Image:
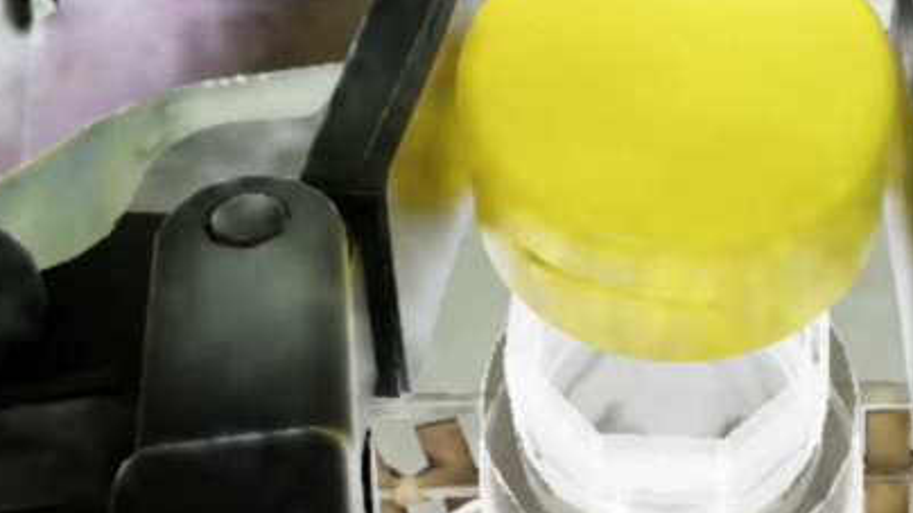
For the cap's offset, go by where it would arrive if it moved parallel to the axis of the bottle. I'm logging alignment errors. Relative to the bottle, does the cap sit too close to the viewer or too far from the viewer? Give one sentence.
It sits too far from the viewer.
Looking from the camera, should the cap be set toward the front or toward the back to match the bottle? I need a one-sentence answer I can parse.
It should be set toward the front.
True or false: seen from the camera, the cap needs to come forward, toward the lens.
True
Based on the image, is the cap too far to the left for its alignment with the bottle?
No
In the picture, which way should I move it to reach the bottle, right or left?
left
